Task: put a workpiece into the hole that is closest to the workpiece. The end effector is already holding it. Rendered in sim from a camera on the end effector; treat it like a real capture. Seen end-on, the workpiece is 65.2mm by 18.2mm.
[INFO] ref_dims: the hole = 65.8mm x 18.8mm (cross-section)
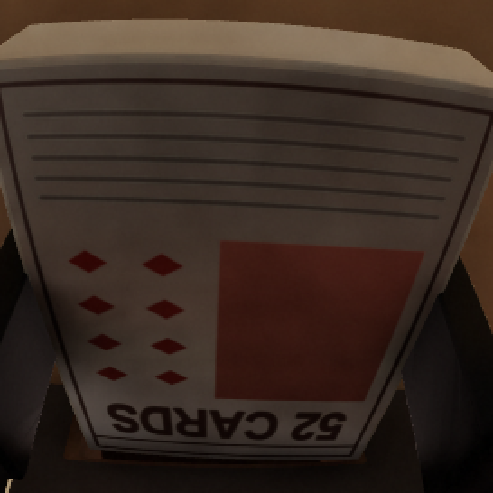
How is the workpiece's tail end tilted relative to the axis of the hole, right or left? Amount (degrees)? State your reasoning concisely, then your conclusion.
Leading end at [225, 427]
50 mm back along its center line: [235, 277]
If it were straight, that would be at [240, 249]
The difference has a component of 3.7 px left
At about 5.75 px/mm, that's 3.7 / 5.75 = 0.6 mm
Its tail end leans asin(0.6 / 50) = 1° that way, so its leading end points right
Answer: Left, 1°
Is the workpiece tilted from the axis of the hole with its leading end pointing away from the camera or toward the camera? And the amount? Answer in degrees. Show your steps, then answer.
Leading end at [225, 427]
50 mm back along its center line: [235, 277]
If it were straight, that would be at [240, 249]
The difference has a component of 24.4 px toward the camera
At about 3.03 px/mm, that's 24.4 / 3.03 = 8.1 mm
Its tail end leans asin(8.1 / 50) = 9° that way, so its leading end points away from the camera
Answer: Away, 9°
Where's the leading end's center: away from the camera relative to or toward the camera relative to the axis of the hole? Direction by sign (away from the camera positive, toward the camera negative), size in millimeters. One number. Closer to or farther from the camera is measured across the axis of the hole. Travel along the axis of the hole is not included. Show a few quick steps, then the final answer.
Leading end at [225, 427], hole at [216, 432]
Gap along the axis ≈ 2.3 mm
Pushed straight in, it lands at [224, 432]
Its miss has a component of 0.7 px away from the camera
Scale that way ≈ 3.12 px/mm
Offset = 0.7 / 3.12 = 0.2 mm
Answer: +0.2
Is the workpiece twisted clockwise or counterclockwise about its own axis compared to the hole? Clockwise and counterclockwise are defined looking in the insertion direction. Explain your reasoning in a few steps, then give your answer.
Across its leading end, its midline runs from [94, 418] to [355, 428]
Matched to the hole, that would run from [93, 423] to [354, 423]
So it's rolled about 3° clockwise
Answer: Clockwise
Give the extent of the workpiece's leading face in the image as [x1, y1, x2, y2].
[87, 388, 360, 460]
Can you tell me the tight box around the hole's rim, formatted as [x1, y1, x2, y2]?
[78, 399, 352, 460]
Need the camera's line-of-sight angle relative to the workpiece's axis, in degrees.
30°
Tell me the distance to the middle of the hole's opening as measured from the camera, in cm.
12.3 cm
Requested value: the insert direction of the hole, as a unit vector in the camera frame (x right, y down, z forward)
[-0.07, 0.84, 0.54]
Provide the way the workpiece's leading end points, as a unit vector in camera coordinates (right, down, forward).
[-0.05, 0.74, 0.67]
